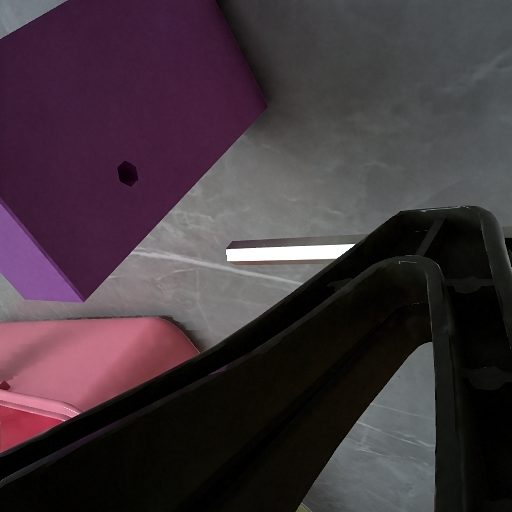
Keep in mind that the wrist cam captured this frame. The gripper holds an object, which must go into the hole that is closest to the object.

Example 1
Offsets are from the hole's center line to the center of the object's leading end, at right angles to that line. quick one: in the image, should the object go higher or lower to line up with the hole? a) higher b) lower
a

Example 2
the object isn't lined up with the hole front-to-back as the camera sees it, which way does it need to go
back, away from the camera
